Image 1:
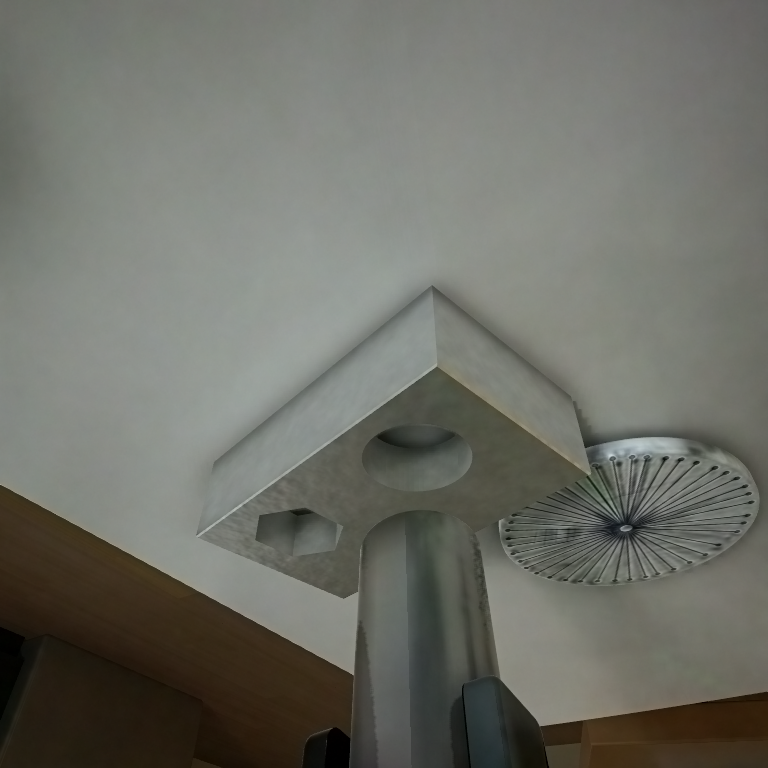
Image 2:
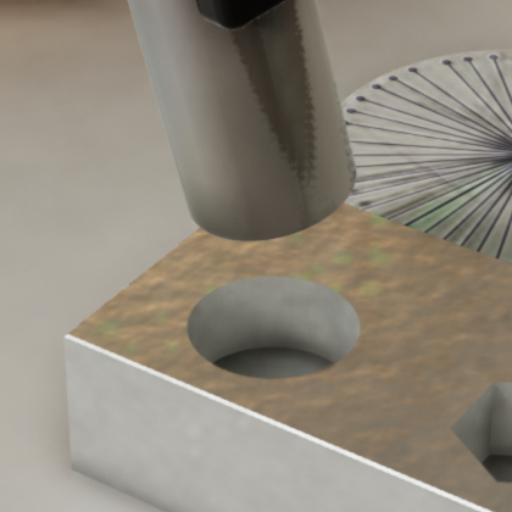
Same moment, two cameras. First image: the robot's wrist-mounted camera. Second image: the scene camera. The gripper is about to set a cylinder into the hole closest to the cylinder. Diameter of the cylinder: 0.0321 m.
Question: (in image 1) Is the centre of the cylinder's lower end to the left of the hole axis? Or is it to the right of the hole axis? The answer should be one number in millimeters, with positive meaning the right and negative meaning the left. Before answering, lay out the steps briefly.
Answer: Leading end at (420,551), hole at (416,459)
Gap along the axis ≈ 31.3 mm
Pushed straight in, it lands at (417,458)
Its miss has a component of 0.3 px to the right
Scale that way ≈ 3.31 px/mm
Offset = 0.3 / 3.31 = 0.1 mm
Answer: +0.1
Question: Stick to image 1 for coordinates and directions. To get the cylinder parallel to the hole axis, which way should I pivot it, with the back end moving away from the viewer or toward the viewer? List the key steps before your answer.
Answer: If it were straight, the cylinder would be seen about 60° from end-on
It's seen about 48° from end-on
Its back end leans 60 - 48 = 12° toward the viewer, so its leading end points away from the viewer
Answer: Away
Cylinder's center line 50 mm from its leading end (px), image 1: (429,741)
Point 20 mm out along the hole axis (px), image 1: (418,516)
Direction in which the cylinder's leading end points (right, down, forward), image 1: [0.01, -0.55, 0.84]
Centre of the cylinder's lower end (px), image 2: (272,190)
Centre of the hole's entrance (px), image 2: (273,325)
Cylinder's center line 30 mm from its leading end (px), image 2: (237,55)
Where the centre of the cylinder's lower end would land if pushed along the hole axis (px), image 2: (272,325)
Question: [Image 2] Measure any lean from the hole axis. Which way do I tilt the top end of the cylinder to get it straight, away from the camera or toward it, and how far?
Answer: Away from the camera, 2 degrees
